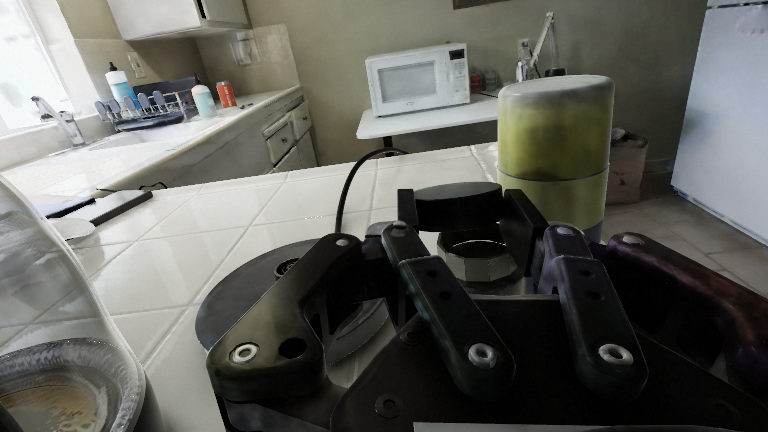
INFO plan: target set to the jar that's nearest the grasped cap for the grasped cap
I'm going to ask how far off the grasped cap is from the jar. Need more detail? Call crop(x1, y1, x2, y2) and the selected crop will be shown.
crop(360, 120, 590, 350)
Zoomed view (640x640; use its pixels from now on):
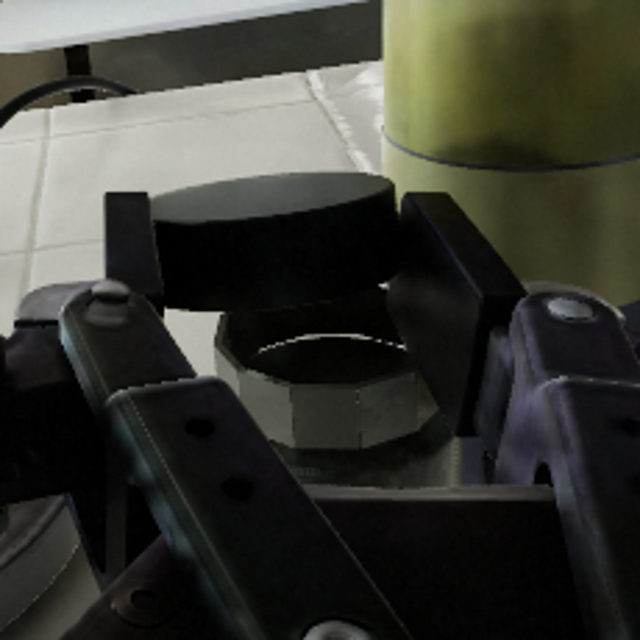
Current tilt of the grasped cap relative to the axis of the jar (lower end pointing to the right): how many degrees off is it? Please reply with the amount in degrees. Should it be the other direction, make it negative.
+2
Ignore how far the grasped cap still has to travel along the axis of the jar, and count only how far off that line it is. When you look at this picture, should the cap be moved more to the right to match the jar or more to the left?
right
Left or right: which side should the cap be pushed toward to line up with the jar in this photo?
right
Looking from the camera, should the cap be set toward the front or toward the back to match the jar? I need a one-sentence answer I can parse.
It should be set toward the front.
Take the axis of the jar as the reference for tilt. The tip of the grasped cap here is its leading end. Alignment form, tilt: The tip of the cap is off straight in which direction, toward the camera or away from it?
The tip is off straight by 13° toward the camera.
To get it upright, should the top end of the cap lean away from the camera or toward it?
toward
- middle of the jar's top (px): (328, 328)
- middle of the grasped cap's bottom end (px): (264, 277)
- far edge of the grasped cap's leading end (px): (266, 249)
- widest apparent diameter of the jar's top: 232 px
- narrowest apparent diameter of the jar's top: 112 px
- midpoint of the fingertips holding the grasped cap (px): (265, 245)
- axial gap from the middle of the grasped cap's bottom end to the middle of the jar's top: 9 mm
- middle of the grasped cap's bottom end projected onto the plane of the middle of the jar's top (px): (268, 325)
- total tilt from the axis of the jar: 13°
